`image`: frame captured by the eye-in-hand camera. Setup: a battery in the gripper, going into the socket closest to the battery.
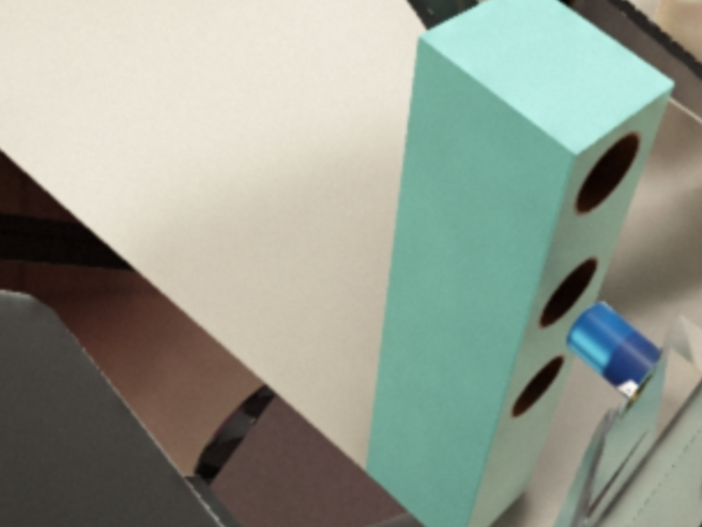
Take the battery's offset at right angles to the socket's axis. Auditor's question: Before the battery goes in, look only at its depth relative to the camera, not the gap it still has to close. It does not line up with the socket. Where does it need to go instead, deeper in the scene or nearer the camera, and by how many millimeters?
Deeper in the scene, 7.1 mm

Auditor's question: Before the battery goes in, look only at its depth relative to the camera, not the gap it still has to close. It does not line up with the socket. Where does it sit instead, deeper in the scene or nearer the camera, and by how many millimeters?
Nearer the camera, 7.1 mm

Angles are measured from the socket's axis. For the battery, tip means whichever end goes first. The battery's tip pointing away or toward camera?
away

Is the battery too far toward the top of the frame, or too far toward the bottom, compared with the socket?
Too far toward the bottom

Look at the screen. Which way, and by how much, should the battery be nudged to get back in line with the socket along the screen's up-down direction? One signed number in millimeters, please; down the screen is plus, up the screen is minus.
-2.6 mm

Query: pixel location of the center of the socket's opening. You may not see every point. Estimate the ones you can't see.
(568, 292)

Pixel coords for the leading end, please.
(583, 322)

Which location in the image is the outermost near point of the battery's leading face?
(576, 317)

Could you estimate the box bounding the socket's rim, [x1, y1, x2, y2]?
[540, 259, 596, 326]

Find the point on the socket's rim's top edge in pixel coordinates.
(595, 259)

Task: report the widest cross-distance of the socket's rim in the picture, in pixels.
85 px

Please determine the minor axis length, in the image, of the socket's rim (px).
23 px

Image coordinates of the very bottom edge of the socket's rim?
(541, 326)

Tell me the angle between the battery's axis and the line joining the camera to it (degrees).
71°

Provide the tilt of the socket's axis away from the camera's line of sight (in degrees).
74°

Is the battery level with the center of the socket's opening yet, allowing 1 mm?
No

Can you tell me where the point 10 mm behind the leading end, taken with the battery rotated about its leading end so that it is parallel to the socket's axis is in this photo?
(626, 357)

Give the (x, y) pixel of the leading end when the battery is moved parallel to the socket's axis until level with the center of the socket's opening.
(551, 297)
